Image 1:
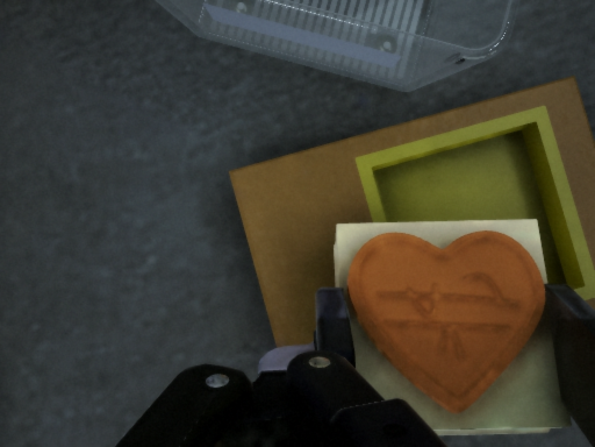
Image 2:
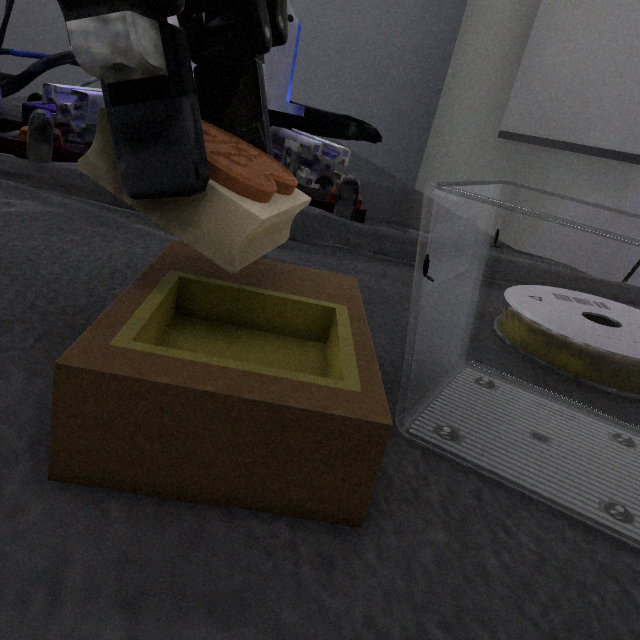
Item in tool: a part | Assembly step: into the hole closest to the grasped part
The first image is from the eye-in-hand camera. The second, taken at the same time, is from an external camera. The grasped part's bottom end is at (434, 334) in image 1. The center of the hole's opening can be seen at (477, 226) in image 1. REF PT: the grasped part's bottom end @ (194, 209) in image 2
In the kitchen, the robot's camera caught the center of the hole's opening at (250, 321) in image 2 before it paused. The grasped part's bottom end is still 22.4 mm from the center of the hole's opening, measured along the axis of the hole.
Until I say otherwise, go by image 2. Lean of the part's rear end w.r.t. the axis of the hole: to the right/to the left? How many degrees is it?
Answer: right, 18°

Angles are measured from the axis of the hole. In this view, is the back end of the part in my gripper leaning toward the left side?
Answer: No

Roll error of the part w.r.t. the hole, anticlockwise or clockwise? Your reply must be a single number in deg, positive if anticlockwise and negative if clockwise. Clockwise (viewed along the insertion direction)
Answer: -14

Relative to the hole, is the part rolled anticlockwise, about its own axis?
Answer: no

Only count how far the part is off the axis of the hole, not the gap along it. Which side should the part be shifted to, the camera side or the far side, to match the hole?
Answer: The camera side, 28 mm.

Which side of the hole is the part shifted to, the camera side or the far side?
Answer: The far side, 28 mm.

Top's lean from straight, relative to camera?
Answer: 7° toward the camera.

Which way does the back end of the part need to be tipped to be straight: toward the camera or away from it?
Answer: The back end needs to be tipped away from the camera.

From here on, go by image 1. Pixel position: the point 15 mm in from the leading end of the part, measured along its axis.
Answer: (445, 321)

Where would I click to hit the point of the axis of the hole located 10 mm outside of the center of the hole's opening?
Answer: (487, 224)

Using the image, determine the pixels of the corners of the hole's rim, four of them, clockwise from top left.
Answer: (371, 167), (536, 121), (585, 286), (418, 333)

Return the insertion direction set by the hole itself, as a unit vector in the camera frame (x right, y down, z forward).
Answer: [0.00, 0.05, 1.00]

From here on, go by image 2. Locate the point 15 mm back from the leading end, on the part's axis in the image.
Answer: (216, 166)

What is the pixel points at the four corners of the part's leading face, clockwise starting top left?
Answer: (74, 167), (166, 159), (286, 241), (232, 275)

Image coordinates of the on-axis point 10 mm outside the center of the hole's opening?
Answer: (256, 288)

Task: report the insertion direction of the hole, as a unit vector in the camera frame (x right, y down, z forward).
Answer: [-0.21, 0.91, 0.35]

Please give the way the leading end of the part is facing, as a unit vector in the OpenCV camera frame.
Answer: [-0.52, 0.77, 0.38]

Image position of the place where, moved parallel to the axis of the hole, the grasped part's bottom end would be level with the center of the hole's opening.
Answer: (185, 278)

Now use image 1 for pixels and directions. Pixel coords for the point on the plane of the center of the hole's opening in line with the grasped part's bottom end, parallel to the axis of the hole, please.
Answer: (418, 326)
